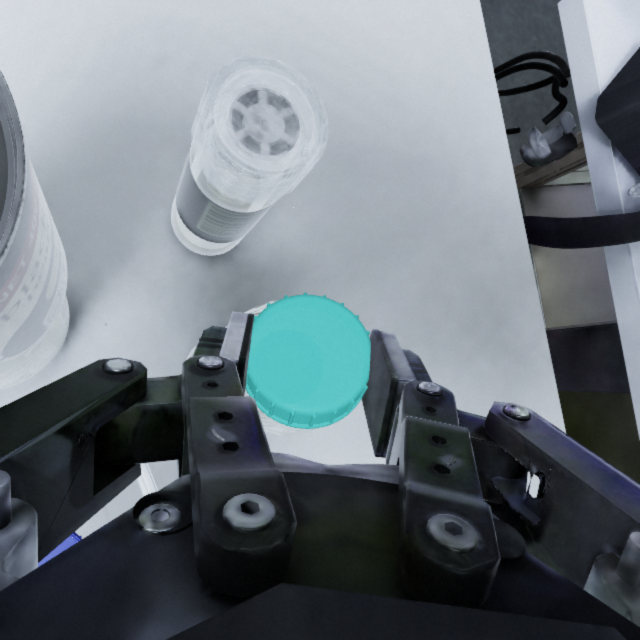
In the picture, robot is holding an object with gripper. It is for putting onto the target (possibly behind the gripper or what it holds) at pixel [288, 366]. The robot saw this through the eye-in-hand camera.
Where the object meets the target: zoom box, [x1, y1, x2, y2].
[140, 210, 400, 470]
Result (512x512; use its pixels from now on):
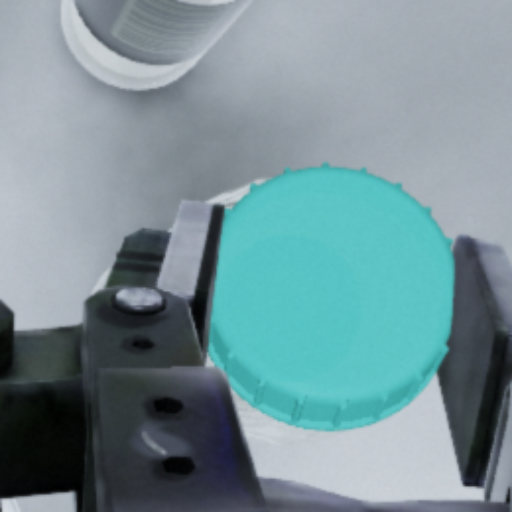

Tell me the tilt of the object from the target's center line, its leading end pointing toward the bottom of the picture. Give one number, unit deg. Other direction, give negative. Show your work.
Leading end at (326, 304)
10 mm back along its center line: (333, 279)
If it were straight, that would be at (347, 301)
The difference has a component of 23.5 px toward the top of the picture
At about 6.71 px/mm, that's 23.5 / 6.71 = 3.5 mm
Its back end leans asin(3.5 / 10) = 20° that way, so its leading end points toward the bottom of the picture
Answer: 20

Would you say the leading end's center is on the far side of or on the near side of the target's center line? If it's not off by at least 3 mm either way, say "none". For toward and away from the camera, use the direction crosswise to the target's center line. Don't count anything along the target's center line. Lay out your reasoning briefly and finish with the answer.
Leading end at (326, 304), target at (293, 308)
Gap along the axis ≈ 19.3 mm
Pushed straight on, it lands at (290, 307)
Its miss has a component of 2.5 px to the near side
Scale that way ≈ 5.49 px/mm
Offset = 2.5 / 5.49 = 0.5 mm
Answer: none

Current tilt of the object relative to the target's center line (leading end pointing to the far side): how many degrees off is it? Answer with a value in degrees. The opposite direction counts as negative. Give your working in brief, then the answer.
Leading end at (326, 304)
10 mm back along its center line: (333, 279)
If it were straight, that would be at (347, 301)
The difference has a component of 10.2 px to the near side
At about 6.3 px/mm, that's 10.2 / 6.3 = 1.6 mm
Its back end leans asin(1.6 / 10) = 9° that way, so its leading end points to the far side
Answer: 9
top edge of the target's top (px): (281, 174)
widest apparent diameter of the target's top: 271 px
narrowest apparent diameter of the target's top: 255 px
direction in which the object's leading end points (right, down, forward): [-0.14, 0.44, 0.89]
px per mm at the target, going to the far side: 5.5
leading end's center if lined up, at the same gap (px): (328, 305)
